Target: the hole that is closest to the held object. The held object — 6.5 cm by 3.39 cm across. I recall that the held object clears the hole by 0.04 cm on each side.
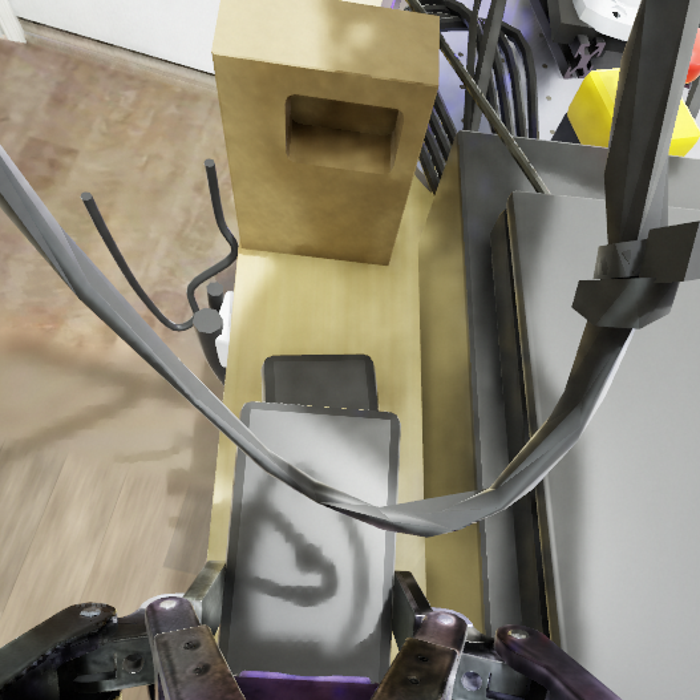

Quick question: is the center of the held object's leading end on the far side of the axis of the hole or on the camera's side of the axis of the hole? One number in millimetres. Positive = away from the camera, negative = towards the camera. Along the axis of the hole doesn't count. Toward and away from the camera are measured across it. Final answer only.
-19.2

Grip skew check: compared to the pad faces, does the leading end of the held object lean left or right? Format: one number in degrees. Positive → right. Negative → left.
1

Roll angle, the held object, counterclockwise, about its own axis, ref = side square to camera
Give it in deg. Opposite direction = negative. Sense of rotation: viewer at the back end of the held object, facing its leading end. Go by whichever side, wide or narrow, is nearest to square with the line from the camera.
0

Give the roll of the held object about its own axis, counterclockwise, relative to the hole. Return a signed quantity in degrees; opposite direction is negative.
2

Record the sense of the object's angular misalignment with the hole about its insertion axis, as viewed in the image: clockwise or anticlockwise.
anticlockwise

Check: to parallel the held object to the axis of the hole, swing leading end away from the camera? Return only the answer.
yes

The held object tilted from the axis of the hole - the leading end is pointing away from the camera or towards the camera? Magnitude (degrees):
towards, 5 deg

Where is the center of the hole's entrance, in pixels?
(342, 137)

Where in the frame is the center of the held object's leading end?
(321, 417)

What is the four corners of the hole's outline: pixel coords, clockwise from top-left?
(284, 92), (406, 110), (391, 175), (286, 161)

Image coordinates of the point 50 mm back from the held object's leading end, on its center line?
(312, 532)

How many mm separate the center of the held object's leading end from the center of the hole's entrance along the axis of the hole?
184.3 mm

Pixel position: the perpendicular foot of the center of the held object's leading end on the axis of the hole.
(320, 434)

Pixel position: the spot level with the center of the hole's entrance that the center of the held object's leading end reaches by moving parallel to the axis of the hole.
(345, 97)

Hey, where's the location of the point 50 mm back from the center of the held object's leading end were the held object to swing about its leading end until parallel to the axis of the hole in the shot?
(312, 530)
